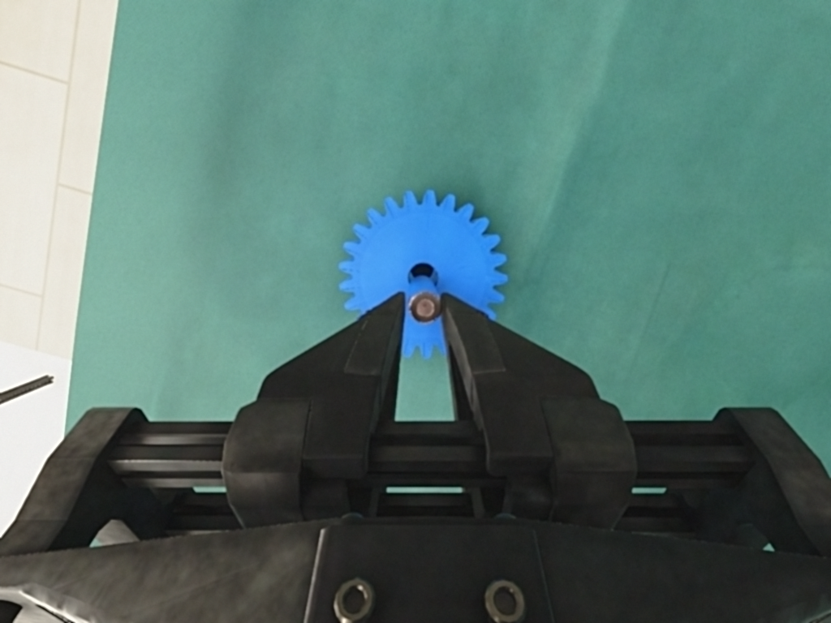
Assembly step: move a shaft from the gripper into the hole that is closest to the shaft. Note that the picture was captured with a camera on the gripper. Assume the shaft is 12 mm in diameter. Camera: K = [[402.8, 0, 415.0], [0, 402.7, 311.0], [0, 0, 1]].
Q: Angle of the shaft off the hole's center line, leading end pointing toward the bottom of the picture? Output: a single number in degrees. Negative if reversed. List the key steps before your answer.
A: Leading end at (421, 288)
50 mm back along its center line: (425, 308)
If it were straight, that would be at (423, 306)
The difference has a component of 1.0 px toward the bottom of the picture
At about 2.77 px/mm, that's 1.0 / 2.77 = 0.4 mm
Its rear end leans asin(0.4 / 50) = 0° that way
=> 0

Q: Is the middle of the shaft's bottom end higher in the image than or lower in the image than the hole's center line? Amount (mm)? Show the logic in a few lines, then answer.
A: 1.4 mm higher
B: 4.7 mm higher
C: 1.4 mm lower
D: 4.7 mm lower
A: Leading end at (421, 288), hole at (423, 277)
Gap along the axis ≈ 1.8 mm
Pushed straight in, it lands at (421, 287)
Its miss has a component of 9.8 px toward the bottom of the picture
Scale that way ≈ 2.07 px/mm
Offset = 9.8 / 2.07 = 4.7 mm
=> D

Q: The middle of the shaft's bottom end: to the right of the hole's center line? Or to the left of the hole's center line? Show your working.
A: Leading end at (421, 288), hole at (423, 277)
Gap along the axis ≈ 1.8 mm
Pushed straight in, it lands at (421, 287)
Its miss has a component of 1.5 px to the left
Scale that way ≈ 2.08 px/mm
Offset = 1.5 / 2.08 = 0.7 mm
=> left

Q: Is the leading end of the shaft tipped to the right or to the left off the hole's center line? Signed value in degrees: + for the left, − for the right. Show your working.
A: Leading end at (421, 288)
50 mm back along its center line: (425, 308)
If it were straight, that would be at (423, 306)
The difference has a component of 1.7 px to the right
At about 2.81 px/mm, that's 1.7 / 2.81 = 0.6 mm
Its rear end leans asin(0.6 / 50) = 1° that way, so its leading end points to the left
=> 1
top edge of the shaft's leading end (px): (421, 275)
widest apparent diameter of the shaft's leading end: 25 px
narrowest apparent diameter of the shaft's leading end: 25 px
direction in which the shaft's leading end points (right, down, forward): [-0.01, -0.20, 0.98]
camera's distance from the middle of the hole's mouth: 19.4 cm
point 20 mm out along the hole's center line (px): (423, 282)
